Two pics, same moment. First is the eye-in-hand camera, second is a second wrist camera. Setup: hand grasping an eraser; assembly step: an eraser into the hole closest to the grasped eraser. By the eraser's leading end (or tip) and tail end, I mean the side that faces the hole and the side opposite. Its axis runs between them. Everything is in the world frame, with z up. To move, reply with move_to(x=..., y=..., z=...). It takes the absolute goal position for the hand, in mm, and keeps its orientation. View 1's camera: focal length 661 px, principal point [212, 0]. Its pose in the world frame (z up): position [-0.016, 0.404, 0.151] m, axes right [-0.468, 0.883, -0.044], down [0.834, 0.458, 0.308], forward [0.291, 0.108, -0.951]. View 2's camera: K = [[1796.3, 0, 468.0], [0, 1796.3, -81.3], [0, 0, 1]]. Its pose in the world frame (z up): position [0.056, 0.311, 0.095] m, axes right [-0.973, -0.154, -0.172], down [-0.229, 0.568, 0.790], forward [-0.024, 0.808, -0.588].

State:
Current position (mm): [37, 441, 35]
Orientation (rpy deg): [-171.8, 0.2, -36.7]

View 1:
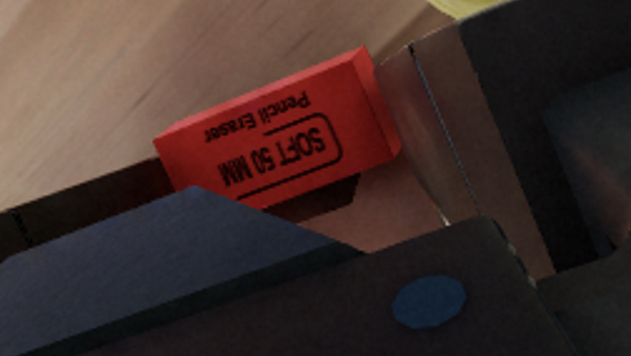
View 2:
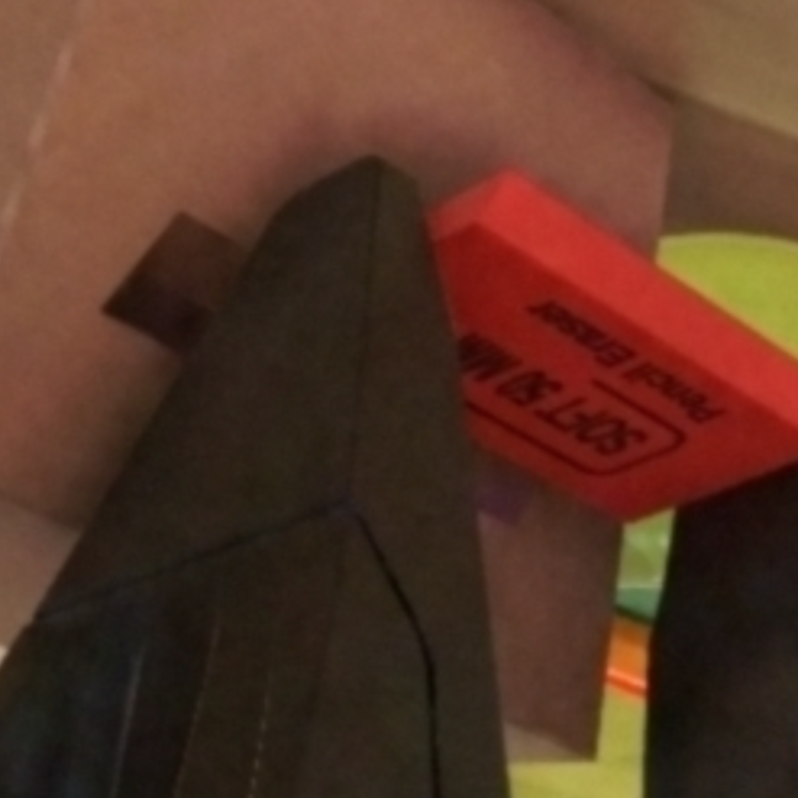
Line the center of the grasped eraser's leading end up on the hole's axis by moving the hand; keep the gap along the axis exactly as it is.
move_to(x=46, y=434, z=37)
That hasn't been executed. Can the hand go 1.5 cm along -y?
move_to(x=37, y=426, z=35)
